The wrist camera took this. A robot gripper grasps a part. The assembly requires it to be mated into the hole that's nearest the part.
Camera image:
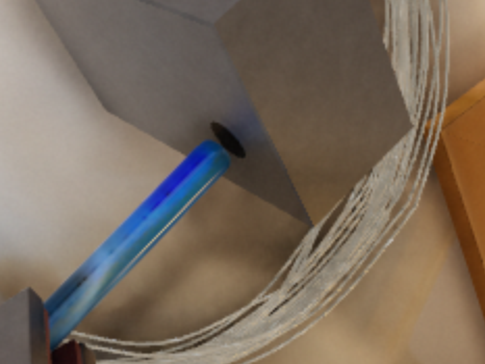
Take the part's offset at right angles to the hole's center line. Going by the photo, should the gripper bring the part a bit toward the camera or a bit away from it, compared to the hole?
A bit toward the camera, 4.1 mm.

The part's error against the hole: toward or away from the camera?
Away

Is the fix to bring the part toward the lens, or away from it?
Toward the lens, 4.1 mm.

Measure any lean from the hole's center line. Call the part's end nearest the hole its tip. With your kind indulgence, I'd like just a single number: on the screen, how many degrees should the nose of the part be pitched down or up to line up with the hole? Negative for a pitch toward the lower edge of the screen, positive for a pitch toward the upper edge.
-2°

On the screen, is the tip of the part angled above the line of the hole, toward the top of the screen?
Yes

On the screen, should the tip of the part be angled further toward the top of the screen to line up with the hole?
No
